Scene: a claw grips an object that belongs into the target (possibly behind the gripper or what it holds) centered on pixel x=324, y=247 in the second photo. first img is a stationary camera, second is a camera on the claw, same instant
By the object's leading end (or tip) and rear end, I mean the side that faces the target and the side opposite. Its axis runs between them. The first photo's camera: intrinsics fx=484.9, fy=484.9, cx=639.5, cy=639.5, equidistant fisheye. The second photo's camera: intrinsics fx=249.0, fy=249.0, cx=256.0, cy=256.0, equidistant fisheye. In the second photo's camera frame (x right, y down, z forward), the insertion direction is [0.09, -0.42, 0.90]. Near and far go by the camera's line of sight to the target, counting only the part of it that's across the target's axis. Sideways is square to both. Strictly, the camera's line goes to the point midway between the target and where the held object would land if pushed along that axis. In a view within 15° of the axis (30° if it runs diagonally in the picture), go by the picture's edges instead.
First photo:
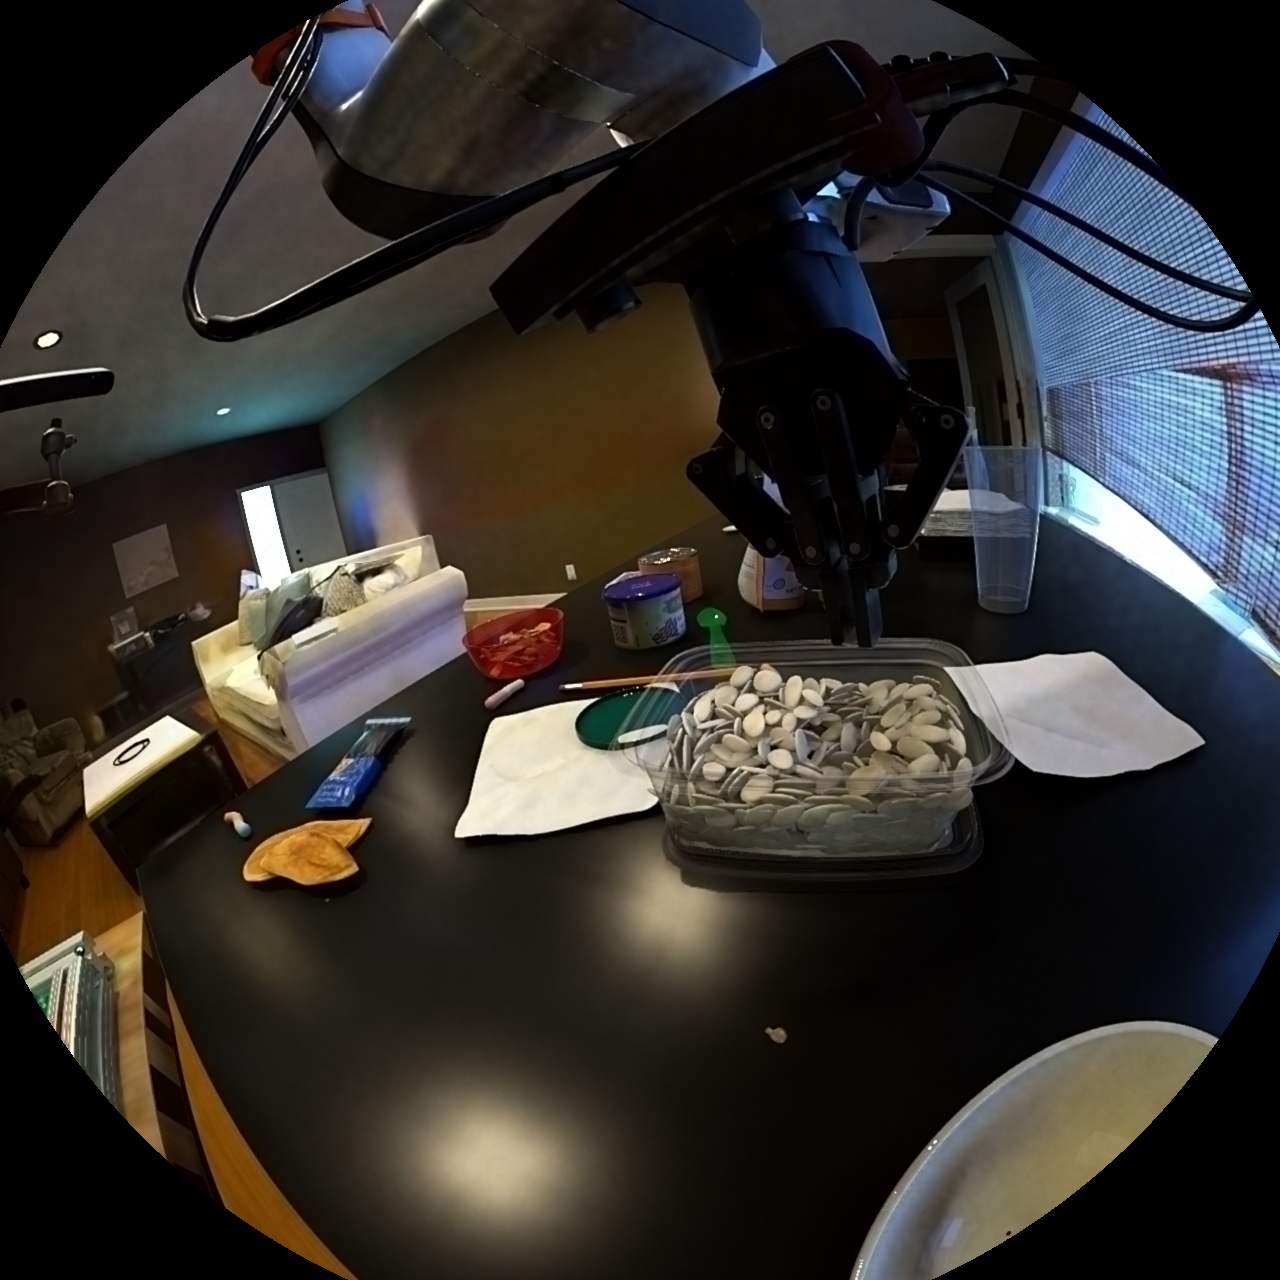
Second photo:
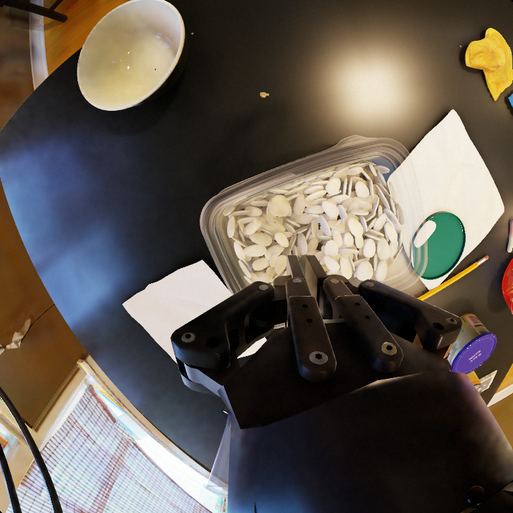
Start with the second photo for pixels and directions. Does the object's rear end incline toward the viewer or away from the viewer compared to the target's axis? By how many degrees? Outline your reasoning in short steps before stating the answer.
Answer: If it were straight, the object would be seen about 28° from end-on
It's seen about 28° from end-on
Its rear end leans 28 - 28 = 0°
=> 0°
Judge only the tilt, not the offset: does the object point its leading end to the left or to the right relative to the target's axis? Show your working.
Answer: Leading end at [302, 267]
10 mm back along its center line: [306, 273]
If it were straight, that would be at [303, 274]
The difference has a component of 2.9 px to the right
At about 1.5 px/mm, that's 2.9 / 1.5 = 1.9 mm
Its rear end leans asin(1.9 / 10) = 11° that way, so its leading end points to the left
=> Left
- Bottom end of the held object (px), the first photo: [854, 637]
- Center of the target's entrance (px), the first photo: [814, 693]
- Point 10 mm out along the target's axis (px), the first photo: [813, 675]
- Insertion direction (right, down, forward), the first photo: [0.18, 0.92, 0.34]
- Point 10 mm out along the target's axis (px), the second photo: [326, 252]
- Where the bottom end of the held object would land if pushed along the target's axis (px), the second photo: [299, 249]
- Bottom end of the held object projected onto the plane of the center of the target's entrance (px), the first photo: [854, 697]
